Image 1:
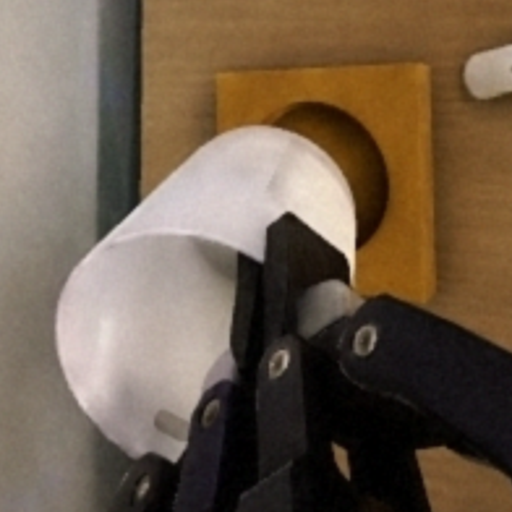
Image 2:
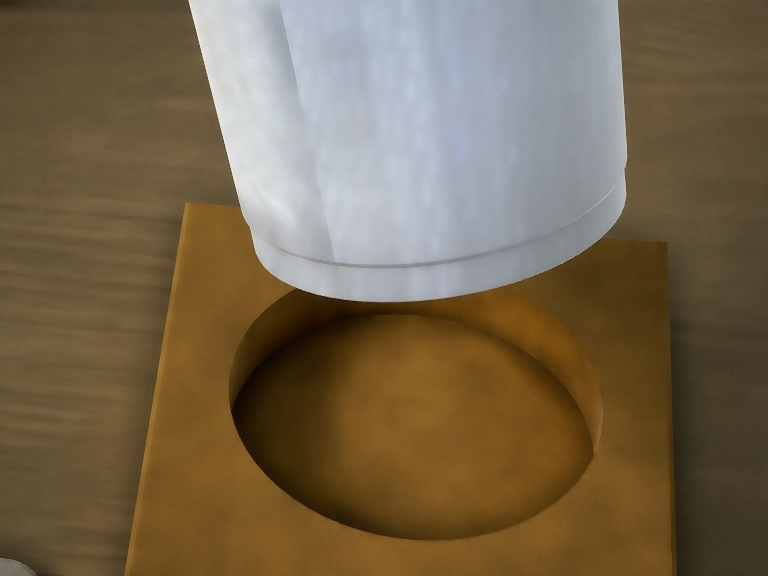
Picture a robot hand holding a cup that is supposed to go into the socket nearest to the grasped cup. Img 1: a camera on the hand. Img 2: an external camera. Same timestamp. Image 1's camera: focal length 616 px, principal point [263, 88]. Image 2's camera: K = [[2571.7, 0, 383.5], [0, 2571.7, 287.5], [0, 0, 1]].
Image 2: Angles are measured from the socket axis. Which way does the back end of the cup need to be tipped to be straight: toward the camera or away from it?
The back end needs to be tipped toward the camera.

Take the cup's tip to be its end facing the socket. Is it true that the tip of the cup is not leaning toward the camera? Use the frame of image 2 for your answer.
No

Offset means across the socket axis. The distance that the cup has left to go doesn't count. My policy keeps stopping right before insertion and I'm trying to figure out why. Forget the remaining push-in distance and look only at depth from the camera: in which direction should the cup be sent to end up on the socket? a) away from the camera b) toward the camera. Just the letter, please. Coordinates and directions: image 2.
b

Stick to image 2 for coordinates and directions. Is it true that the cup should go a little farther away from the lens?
No

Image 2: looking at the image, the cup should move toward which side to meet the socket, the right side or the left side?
the left side

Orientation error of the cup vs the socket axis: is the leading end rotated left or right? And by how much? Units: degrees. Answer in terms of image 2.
14 degrees right

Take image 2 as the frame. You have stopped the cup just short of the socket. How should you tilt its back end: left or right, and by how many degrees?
Right, 14°
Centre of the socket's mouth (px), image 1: [310, 180]
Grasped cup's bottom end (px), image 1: [266, 207]
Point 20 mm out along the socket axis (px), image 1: [290, 185]
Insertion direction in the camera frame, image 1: [0.46, 0.03, 0.89]
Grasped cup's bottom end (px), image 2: [438, 215]
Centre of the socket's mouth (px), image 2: [415, 394]
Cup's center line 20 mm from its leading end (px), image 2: [420, 108]
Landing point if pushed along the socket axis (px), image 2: [423, 371]
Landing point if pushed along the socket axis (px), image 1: [308, 194]
